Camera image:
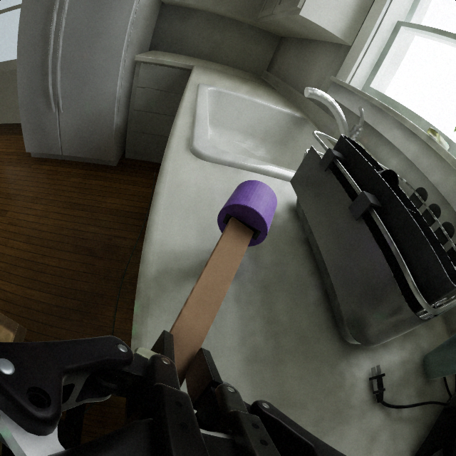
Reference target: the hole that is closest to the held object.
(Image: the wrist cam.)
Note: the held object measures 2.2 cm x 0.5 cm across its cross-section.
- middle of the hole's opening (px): [241, 226]
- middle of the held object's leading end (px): [242, 225]
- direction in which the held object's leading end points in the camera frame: [0.39, -0.74, 0.55]
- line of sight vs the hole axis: 42°
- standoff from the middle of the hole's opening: 1.4 mm
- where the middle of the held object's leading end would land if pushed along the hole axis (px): [242, 224]
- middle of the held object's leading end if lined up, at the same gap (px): [241, 227]

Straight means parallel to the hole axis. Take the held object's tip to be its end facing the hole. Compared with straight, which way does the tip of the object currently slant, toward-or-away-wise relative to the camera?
Toward the camera

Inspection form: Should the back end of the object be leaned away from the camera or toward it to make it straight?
The back end should be leaned 13° toward the camera.

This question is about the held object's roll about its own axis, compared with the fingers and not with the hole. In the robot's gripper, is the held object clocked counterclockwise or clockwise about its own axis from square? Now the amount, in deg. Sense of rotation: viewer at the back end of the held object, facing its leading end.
clockwise, 1°

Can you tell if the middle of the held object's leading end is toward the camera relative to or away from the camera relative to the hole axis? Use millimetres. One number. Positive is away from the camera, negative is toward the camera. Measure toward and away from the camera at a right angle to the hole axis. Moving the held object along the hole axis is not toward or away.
-2.8

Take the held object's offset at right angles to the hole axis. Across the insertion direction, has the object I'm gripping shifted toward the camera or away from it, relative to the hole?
It has shifted toward the camera.

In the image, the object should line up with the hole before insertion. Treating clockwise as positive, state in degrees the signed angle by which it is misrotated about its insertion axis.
+14°

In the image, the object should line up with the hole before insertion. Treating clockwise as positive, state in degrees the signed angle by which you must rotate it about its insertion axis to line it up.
-14°
